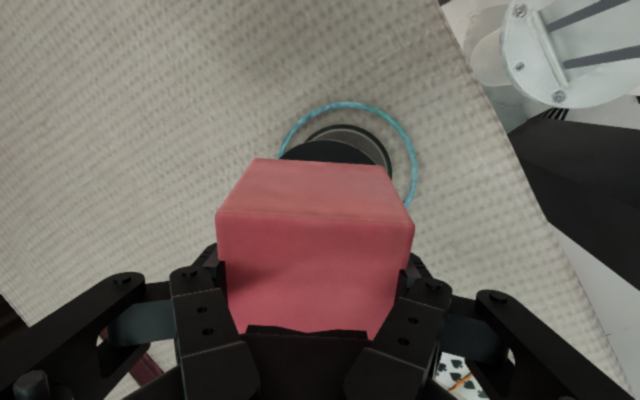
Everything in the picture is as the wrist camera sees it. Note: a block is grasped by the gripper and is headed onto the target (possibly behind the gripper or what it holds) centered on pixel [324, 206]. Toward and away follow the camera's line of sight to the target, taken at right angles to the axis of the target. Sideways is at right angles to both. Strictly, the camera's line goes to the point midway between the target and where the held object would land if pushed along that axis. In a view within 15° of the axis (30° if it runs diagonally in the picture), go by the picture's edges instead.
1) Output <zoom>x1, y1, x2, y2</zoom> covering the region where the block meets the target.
<zoom>150, 30, 440, 320</zoom>
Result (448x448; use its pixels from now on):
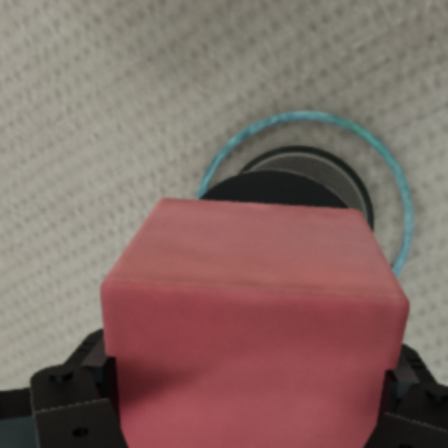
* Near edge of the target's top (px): (320, 183)

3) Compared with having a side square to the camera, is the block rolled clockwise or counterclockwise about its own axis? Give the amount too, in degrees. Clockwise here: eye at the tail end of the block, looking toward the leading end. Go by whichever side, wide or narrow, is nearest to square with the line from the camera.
1° clockwise

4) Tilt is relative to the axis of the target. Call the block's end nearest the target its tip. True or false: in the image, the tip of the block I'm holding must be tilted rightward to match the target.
True

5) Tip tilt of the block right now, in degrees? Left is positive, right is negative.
+12°
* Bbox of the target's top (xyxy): [173, 170, 373, 363]
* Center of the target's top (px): (269, 272)
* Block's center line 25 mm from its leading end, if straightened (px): (237, 319)

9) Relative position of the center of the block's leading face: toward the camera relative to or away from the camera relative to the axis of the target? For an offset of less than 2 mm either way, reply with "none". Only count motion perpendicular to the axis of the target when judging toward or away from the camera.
none
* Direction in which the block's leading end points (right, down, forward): [0.01, -0.39, 0.92]
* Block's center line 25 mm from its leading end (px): (250, 327)
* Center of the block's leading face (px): (252, 292)
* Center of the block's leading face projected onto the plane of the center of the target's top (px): (266, 269)
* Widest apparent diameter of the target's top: 201 px
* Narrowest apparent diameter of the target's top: 188 px
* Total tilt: 12°
